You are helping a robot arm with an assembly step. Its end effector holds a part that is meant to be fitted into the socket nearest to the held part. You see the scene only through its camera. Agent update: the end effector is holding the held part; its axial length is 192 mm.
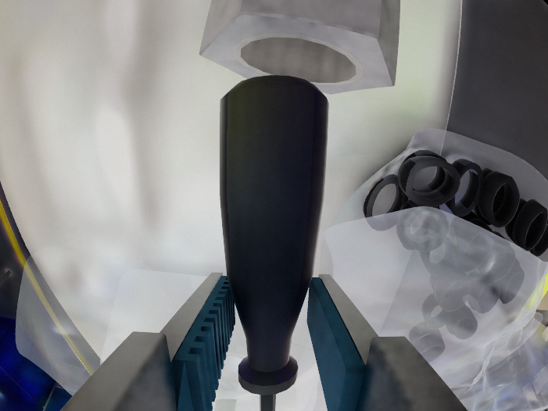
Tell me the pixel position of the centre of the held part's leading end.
(276, 86)
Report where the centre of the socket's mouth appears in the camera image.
(299, 62)
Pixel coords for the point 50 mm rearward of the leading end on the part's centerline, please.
(273, 265)
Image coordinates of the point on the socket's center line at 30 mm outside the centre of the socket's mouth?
(285, 156)
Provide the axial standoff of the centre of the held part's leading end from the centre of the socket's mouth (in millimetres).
11.1 mm
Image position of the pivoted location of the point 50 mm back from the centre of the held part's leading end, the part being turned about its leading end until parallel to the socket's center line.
(252, 262)
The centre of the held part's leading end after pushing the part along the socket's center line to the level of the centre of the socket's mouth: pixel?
(282, 52)
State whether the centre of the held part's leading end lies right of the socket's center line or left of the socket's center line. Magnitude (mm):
Left, 5.0 mm
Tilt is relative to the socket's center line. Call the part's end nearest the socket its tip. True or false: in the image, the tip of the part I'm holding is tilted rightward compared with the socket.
False
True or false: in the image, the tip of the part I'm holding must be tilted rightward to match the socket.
True
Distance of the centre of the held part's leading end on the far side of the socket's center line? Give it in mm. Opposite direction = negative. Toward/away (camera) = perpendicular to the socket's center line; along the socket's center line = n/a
-6.0
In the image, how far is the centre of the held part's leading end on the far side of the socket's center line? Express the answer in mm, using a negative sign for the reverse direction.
-6.0
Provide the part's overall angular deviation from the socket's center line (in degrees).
7 degrees
